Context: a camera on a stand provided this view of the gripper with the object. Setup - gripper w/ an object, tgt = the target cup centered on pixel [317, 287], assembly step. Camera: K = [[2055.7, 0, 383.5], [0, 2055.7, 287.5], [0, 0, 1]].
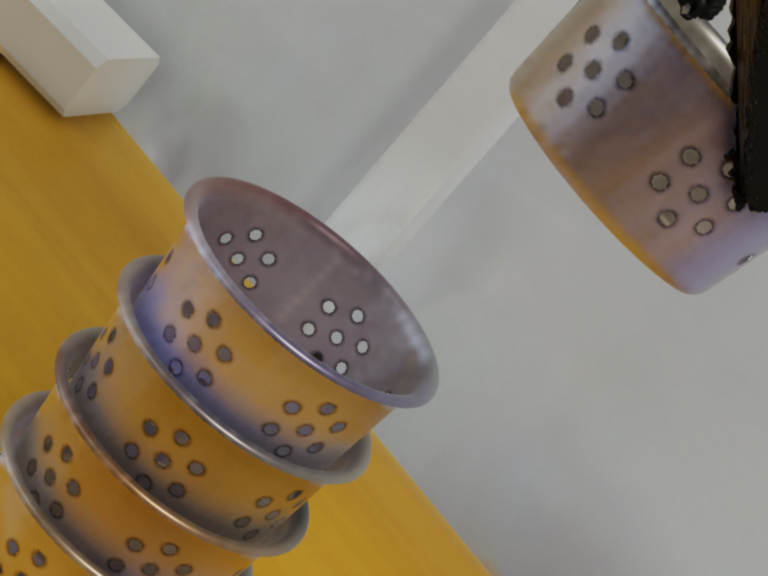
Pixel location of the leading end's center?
(601, 188)
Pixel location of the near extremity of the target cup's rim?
(276, 326)
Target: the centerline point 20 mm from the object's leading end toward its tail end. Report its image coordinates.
(674, 125)
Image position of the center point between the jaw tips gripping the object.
(709, 118)
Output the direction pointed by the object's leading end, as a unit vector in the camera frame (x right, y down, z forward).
[-0.72, 0.64, 0.27]
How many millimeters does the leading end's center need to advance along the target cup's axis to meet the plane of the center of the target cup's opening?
69.3 mm
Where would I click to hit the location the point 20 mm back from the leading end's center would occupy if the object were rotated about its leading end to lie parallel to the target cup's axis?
(666, 117)
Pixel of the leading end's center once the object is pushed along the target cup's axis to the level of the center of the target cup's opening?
(391, 418)
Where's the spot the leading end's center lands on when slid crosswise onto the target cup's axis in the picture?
(510, 65)
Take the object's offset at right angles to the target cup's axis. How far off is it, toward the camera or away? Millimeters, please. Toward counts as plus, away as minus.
+29.7 mm
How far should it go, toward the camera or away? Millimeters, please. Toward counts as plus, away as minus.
-29.7 mm
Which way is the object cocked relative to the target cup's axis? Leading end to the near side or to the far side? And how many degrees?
4 deg to the near side
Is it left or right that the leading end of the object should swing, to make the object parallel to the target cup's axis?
Right
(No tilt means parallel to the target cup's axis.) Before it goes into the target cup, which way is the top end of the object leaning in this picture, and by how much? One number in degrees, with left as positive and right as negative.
-7°
